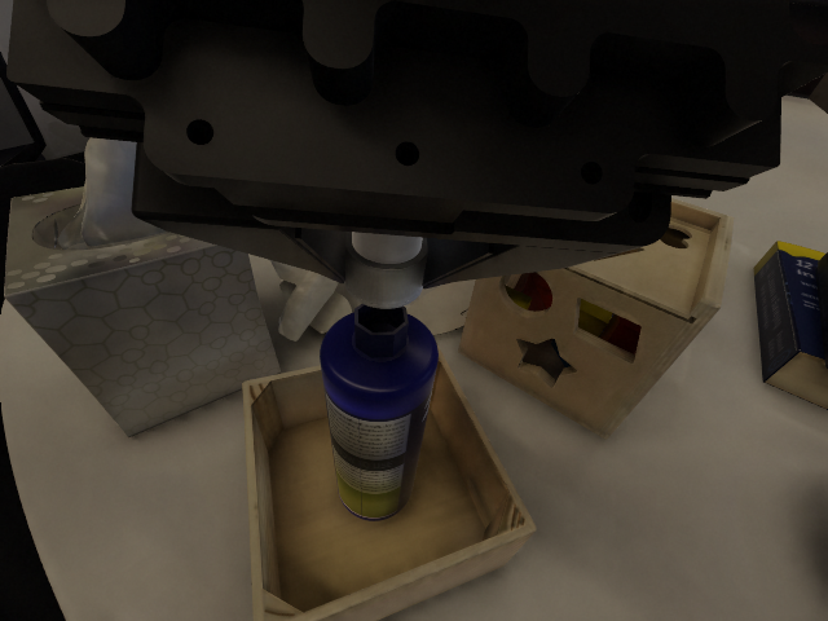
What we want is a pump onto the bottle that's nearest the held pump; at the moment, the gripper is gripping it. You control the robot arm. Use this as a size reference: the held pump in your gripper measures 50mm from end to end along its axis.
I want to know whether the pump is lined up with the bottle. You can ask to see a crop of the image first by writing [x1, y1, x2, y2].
[300, 210, 470, 380]
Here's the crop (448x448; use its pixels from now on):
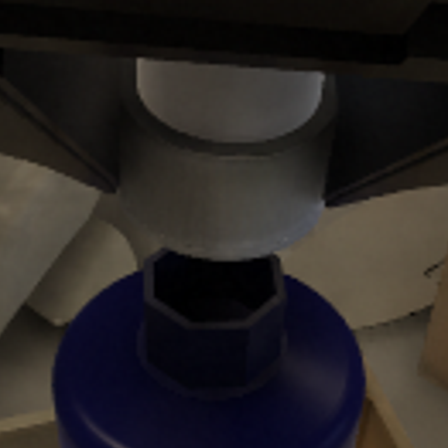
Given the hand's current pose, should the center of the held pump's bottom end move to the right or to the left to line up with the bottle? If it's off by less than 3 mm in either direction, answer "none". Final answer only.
none
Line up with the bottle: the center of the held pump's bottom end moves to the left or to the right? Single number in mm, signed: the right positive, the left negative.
-0.6
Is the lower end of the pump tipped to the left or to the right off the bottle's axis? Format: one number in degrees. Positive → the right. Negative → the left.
-1
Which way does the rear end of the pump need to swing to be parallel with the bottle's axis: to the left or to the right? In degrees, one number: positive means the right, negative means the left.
-1
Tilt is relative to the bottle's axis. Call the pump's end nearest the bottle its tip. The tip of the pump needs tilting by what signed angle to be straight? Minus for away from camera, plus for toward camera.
+5°
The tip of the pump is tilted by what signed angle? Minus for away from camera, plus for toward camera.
-5°
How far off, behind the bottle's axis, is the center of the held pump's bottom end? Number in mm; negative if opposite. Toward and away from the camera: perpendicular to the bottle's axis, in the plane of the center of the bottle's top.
-2.9
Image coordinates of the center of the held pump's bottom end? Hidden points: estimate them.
(222, 184)
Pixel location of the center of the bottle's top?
(214, 278)
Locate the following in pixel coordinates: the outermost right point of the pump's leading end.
(326, 191)
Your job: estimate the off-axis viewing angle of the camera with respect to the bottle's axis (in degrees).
46
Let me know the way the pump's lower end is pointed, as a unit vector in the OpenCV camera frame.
[-0.11, 0.67, 0.73]
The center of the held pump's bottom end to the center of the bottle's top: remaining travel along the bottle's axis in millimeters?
20.0 mm
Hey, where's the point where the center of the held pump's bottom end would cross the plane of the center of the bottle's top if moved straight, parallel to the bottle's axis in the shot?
(217, 291)
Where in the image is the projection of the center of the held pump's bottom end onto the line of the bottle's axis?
(218, 171)
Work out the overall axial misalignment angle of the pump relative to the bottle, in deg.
5
